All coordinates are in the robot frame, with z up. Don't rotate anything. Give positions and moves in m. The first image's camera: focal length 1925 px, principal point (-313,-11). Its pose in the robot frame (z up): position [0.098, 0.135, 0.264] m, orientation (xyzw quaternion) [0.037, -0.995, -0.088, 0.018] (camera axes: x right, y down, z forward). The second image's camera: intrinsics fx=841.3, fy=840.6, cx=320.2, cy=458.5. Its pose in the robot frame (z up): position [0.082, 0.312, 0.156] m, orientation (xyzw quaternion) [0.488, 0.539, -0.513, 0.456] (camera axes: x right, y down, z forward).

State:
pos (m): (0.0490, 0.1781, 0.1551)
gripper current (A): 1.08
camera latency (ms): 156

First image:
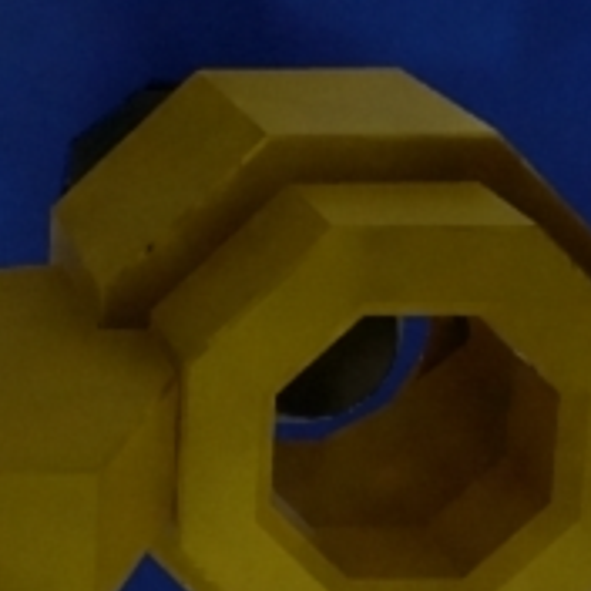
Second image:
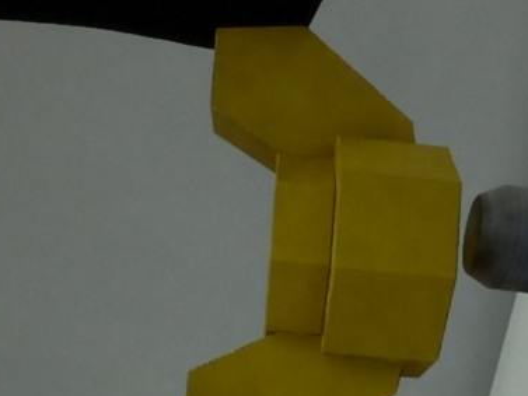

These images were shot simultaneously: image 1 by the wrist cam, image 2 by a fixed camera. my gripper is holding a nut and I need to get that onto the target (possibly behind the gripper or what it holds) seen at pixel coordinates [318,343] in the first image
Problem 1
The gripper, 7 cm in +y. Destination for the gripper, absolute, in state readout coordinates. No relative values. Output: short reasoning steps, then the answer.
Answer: Now at (0.0490, 0.1781, 0.1551)
Move by (0.0000, 0.0700, 0.0000)
x: 0.0490 + 0.0000 = 0.0490
y: 0.1781 + 0.0700 = 0.2481
z: 0.1551 + 0.0000 = 0.1551
=> (0.0490, 0.2481, 0.1551)
